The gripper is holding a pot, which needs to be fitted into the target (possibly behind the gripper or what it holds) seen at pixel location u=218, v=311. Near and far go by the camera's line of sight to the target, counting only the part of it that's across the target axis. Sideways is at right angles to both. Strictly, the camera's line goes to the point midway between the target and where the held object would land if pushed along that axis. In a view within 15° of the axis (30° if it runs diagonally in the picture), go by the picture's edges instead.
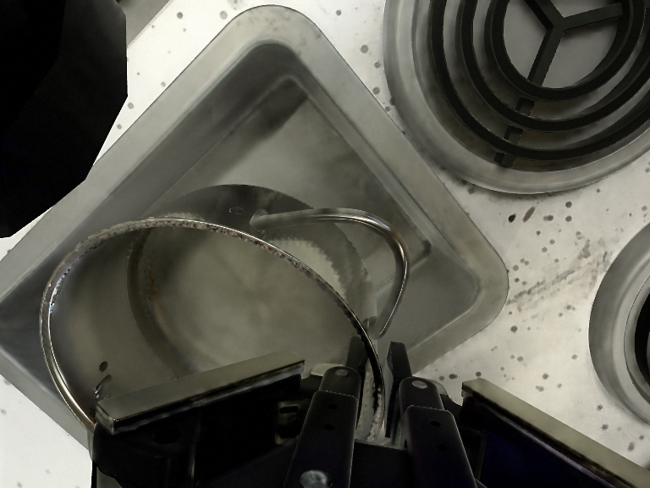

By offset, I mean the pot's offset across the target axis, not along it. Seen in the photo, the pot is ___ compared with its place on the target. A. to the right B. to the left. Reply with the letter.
A
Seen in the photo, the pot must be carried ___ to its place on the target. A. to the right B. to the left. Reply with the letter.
B
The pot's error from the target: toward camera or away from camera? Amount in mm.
Toward camera, 24 mm.
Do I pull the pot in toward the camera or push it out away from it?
Push it out away from the camera, 24 mm.
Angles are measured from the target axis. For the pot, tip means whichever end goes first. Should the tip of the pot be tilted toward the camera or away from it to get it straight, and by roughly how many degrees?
Away from the camera, 10°
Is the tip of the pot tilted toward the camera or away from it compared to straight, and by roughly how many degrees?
Toward the camera, 10°
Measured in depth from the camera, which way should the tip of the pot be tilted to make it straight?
Away from the camera
